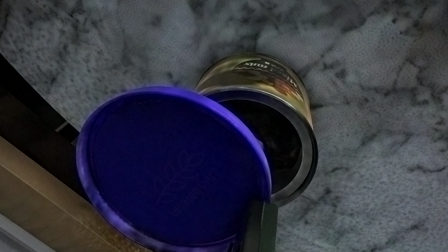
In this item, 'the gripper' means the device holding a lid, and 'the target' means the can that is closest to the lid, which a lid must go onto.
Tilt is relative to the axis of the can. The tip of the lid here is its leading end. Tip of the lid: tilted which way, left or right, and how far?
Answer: 5.0° to the right

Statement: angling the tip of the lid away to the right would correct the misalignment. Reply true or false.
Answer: false

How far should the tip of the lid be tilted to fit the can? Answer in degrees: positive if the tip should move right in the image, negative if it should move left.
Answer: -5.0°

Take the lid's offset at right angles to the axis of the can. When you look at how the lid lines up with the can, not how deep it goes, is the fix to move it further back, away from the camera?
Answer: Yes

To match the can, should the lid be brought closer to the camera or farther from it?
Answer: Farther

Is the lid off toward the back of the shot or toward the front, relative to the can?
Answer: Toward the front

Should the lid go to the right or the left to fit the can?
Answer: It should go to the right.
